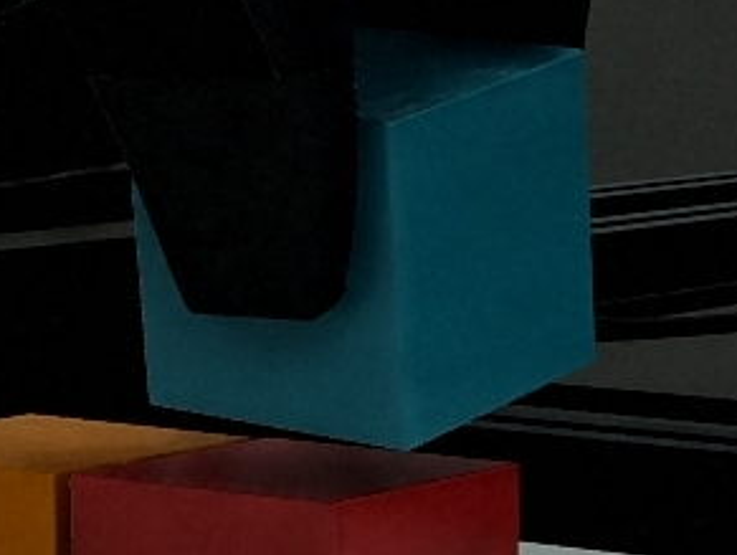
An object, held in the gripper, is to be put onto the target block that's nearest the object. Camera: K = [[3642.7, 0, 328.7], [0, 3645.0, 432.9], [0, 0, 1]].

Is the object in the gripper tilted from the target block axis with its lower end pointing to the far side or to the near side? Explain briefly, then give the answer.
If it were straight, the object would be seen about 83° from end-on
It's seen about 73° from end-on
Its back end leans 83 - 73 = 10° to the near side, so its lower end points to the far side
=> far side
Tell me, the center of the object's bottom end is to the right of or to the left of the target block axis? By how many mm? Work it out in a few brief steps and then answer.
Lower end at (373, 384), target block at (297, 467)
Gap along the axis ≈ 10.1 mm
Pushed straight on, it lands at (373, 465)
Its miss has a component of 76.2 px right
Scale that way ≈ 8.06 px/mm
Offset = 76.2 / 8.06 = 9.5 mm
=> 9.5 mm right
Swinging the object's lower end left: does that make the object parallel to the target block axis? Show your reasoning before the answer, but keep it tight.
Lower end at (373, 384)
30 mm back along its center line: (359, 148)
If it were straight, that would be at (372, 141)
The difference has a component of 13.7 px left
At about 8.19 px/mm, that's 13.7 / 8.19 = 1.7 mm
Its back end leans asin(1.7 / 30) = 3° that way, so its lower end points right
=> yes
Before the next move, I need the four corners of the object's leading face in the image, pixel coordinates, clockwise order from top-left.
(145, 406), (343, 323), (598, 362), (407, 452)
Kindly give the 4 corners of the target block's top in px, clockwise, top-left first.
(65, 472), (267, 435), (524, 462), (330, 503)
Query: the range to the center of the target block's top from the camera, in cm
45.1 cm
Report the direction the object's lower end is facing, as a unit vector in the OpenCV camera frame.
[0.06, 0.95, 0.30]
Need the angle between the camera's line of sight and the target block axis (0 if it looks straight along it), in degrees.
82
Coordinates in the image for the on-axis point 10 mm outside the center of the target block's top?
(296, 387)
